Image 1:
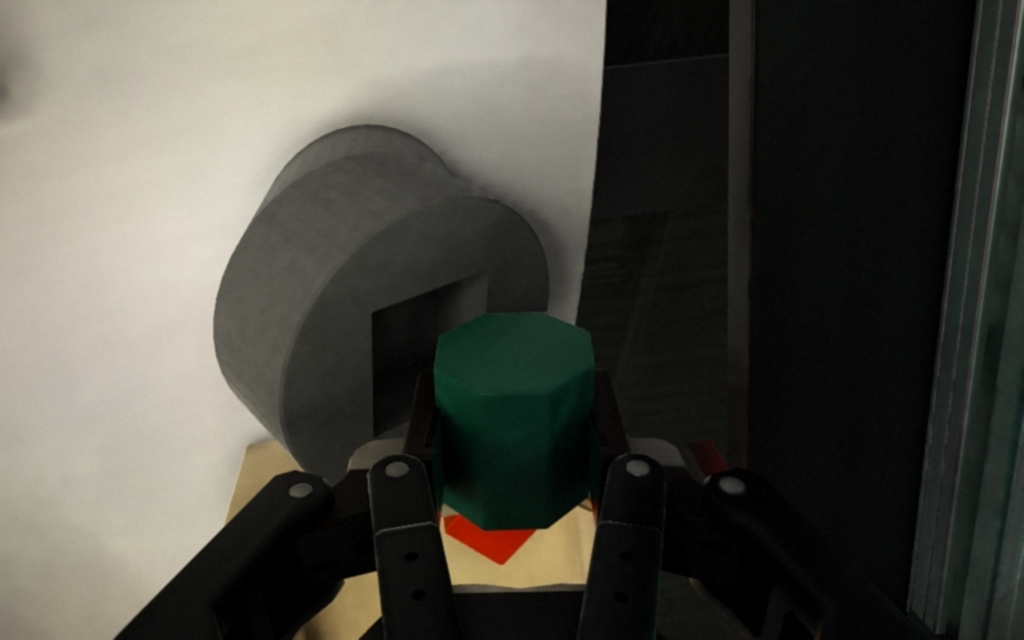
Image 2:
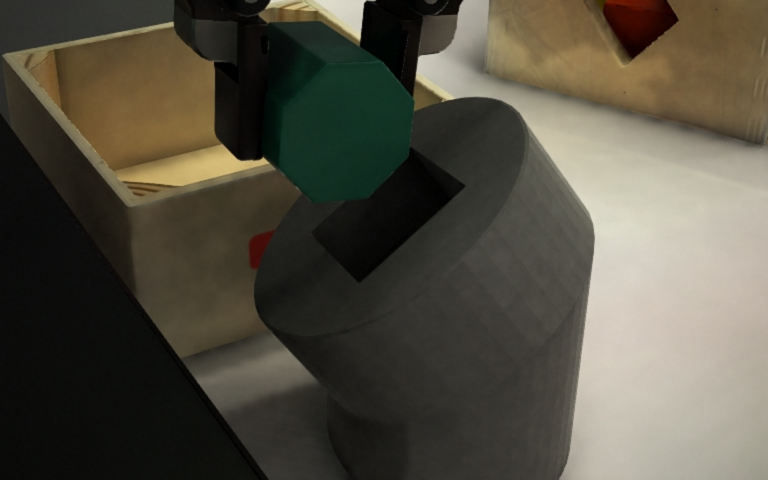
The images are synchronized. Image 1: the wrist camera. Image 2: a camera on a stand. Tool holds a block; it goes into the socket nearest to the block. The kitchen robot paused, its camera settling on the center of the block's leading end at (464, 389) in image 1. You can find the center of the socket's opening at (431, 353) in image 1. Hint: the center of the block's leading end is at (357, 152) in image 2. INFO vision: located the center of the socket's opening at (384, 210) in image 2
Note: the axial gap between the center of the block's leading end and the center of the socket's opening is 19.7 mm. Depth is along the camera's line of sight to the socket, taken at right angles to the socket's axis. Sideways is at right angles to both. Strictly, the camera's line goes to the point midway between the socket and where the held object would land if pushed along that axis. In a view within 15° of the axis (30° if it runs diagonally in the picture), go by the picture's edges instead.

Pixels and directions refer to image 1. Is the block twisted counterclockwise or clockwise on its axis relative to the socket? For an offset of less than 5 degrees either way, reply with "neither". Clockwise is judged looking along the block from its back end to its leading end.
neither

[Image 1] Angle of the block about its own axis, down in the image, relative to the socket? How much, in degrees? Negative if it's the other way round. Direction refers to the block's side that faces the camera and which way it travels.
1

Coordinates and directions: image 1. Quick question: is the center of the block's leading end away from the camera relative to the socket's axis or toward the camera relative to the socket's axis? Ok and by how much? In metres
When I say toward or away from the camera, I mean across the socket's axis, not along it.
Toward, 0.004 m
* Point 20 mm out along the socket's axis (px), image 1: (476, 388)
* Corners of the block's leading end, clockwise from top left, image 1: (432, 336), (487, 310), (491, 436), (441, 466)
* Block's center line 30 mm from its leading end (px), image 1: (548, 437)
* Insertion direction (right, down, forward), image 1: [-0.66, -0.44, 0.61]
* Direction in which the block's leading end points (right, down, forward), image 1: [-0.71, -0.32, 0.62]
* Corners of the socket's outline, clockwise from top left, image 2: (308, 232), (407, 144), (467, 185), (359, 283)
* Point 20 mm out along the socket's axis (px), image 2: (344, 160)
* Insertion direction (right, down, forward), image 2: [0.56, 0.67, 0.49]
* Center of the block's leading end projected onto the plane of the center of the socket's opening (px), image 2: (397, 201)
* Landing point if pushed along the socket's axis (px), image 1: (419, 354)
